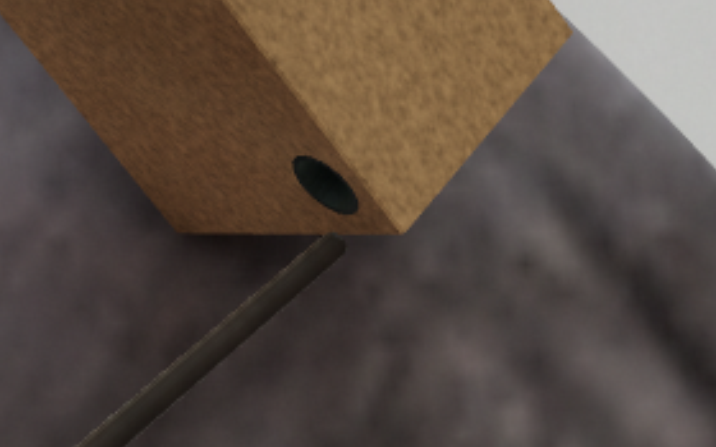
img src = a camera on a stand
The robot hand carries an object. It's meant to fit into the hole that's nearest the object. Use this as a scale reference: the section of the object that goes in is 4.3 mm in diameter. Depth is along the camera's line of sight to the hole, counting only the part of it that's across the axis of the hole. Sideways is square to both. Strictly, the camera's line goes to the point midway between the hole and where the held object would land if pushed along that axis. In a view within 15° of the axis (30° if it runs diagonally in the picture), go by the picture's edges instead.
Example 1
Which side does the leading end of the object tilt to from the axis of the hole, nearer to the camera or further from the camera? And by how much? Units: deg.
6 deg nearer
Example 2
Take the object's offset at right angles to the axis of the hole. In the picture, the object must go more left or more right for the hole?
More left
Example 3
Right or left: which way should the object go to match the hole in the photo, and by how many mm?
Left, 6.5 mm
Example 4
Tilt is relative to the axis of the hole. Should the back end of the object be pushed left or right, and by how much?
Right, 8°
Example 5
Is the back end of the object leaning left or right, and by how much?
Left, 8°
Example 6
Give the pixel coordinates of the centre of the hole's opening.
(325, 185)
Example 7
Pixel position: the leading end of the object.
(339, 240)
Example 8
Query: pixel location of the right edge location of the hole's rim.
(351, 208)
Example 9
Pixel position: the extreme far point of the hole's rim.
(315, 196)
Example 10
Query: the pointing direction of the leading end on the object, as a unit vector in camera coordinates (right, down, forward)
[0.69, -0.61, 0.39]
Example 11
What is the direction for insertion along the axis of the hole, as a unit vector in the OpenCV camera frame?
[0.56, -0.68, 0.47]
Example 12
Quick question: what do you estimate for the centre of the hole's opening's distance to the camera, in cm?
44.7 cm
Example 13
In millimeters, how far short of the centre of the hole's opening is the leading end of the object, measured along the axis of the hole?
5.3 mm
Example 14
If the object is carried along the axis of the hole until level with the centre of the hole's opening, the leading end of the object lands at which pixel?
(362, 214)
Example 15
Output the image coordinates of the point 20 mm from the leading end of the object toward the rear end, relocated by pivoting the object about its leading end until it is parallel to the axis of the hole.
(253, 341)
